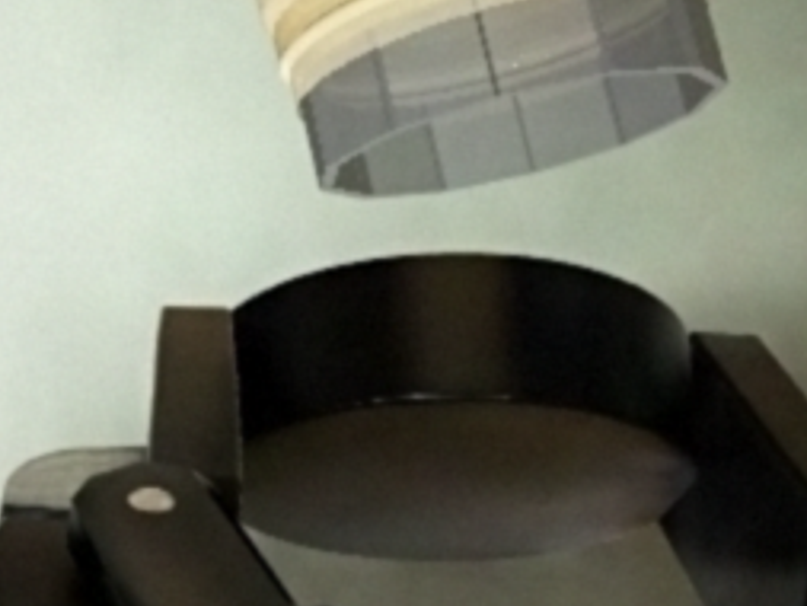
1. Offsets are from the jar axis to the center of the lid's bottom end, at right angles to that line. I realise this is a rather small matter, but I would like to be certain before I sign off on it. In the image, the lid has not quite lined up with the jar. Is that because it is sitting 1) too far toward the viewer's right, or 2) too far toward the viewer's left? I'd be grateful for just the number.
2
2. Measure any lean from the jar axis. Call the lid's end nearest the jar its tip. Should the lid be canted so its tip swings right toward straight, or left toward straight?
Left
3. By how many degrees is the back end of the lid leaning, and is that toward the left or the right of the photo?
9°, toward the left.
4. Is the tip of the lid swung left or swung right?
It's swung right.
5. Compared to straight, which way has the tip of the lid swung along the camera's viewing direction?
Away from the camera
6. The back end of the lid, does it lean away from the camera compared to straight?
No
